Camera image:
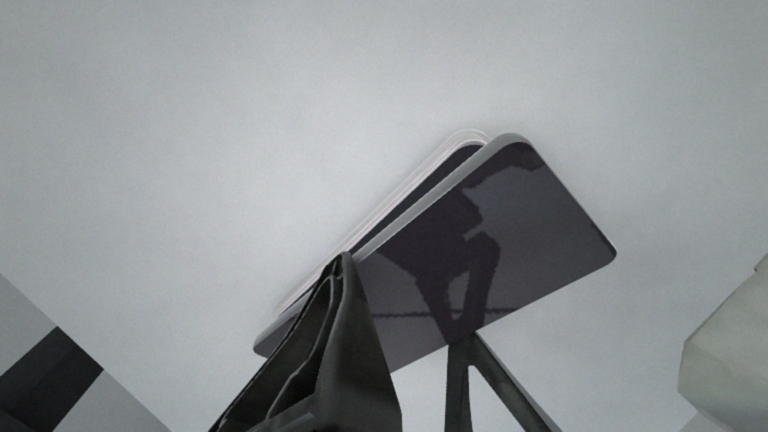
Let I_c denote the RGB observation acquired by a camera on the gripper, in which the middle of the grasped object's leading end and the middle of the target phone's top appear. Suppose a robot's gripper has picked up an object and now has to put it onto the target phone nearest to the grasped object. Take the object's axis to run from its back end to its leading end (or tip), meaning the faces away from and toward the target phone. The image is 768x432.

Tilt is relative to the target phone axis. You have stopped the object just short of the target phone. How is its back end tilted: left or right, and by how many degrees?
Left, 1.6°

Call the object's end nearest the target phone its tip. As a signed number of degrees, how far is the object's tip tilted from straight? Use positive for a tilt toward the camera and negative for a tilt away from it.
+4.7°

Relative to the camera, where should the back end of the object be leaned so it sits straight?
Toward the camera
